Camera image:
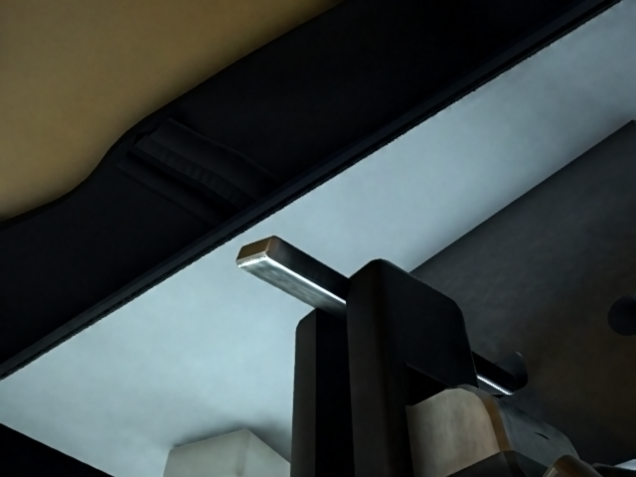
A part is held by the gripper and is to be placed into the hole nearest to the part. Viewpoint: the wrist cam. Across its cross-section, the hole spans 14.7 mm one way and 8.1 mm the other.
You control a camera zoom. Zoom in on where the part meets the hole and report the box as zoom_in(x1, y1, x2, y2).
zoom_in(450, 300, 580, 430)
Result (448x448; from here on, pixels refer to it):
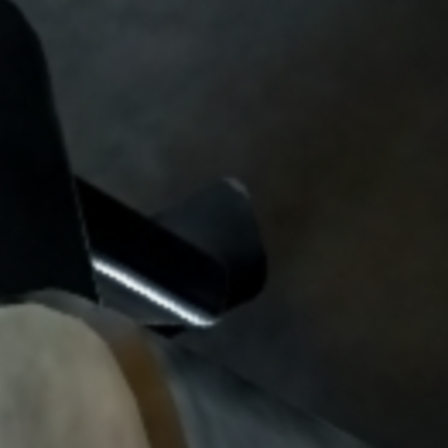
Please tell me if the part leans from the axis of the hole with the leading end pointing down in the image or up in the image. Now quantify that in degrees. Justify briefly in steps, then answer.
Leading end at (154, 294)
10 mm back along its center line: (41, 231)
If it were straight, that would be at (41, 224)
The difference has a component of 6.0 px down in the image
At about 18.12 px/mm, that's 6.0 / 18.12 = 0.3 mm
Its tail end leans asin(0.3 / 10) = 2° that way, so its leading end points up in the image
=> 2° up
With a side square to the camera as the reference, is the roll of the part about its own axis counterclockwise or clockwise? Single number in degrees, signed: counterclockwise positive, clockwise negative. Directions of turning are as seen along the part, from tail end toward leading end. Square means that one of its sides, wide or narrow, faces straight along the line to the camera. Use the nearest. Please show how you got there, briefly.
Across its leading end, its midline runs from (148, 327) to (159, 261)
Square to the camera, that would run from (138, 324) to (170, 264)
So it's rolled about 22° counterclockwise
=> 22
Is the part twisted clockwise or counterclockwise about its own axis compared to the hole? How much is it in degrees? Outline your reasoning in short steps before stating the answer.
Across its leading end, its midline runs from (148, 327) to (159, 261)
Matched to the hole, that would run from (161, 324) to (147, 264)
So it's rolled about 26° clockwise
=> 26° clockwise
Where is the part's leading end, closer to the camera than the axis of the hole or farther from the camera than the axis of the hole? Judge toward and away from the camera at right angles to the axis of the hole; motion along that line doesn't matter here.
Closer
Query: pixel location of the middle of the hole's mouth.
(152, 279)
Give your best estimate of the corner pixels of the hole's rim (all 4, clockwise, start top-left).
(43, 270), (242, 169), (275, 288), (64, 387)
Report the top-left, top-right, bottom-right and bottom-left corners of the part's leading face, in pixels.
(87, 260), (237, 263), (227, 331), (75, 323)
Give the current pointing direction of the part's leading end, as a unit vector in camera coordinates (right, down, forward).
[0.76, 0.47, 0.44]
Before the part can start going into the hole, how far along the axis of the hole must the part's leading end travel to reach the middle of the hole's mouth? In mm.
1.9 mm
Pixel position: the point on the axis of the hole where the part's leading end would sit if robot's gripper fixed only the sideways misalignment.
(132, 266)
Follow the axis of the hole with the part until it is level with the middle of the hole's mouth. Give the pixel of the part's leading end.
(175, 307)
